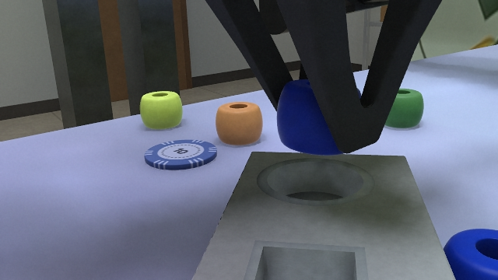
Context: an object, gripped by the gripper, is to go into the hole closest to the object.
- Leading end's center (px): (316, 145)
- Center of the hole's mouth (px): (314, 179)
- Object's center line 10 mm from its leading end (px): (319, 117)
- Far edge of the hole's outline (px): (315, 161)
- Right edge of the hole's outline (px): (363, 180)
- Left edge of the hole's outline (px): (267, 177)
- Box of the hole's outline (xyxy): [267, 161, 363, 200]
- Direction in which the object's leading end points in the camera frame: [-0.06, 0.96, 0.28]
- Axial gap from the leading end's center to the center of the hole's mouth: 12.4 mm
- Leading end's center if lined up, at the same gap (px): (315, 145)
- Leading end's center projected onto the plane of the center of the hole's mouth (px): (315, 179)
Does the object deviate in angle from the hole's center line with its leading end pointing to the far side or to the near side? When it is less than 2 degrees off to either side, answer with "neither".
Near side
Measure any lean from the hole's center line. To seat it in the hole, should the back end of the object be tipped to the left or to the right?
left
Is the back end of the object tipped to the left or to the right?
right
